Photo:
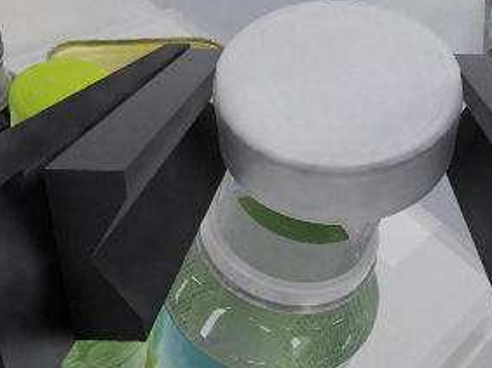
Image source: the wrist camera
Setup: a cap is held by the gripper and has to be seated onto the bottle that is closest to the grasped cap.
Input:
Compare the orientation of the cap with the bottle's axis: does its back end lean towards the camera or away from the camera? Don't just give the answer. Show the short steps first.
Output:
Leading end at (337, 129)
10 mm back along its center line: (338, 86)
If it were straight, that would be at (353, 84)
The difference has a component of 5.7 px towards the camera
At about 3.59 px/mm, that's 5.7 / 3.59 = 1.6 mm
Its back end leans asin(1.6 / 10) = 9° that way, so its leading end points away from the camera
So: Towards

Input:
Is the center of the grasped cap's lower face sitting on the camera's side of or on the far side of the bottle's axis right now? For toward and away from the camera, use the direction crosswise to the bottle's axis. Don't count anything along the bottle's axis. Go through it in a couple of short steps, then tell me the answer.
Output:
Leading end at (337, 129), bottle at (306, 183)
Gap along the axis ≈ 23.2 mm
Pushed straight on, it lands at (305, 215)
Its miss has a component of 29.6 px towards the camera
Scale that way ≈ 3.5 px/mm
Offset = 29.6 / 3.5 = 8.5 mm
So: Camera's side

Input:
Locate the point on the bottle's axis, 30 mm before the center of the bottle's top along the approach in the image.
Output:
(346, 68)

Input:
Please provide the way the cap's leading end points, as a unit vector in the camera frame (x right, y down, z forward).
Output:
[-0.01, 0.60, 0.80]

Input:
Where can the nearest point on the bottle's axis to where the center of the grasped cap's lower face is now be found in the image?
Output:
(336, 98)
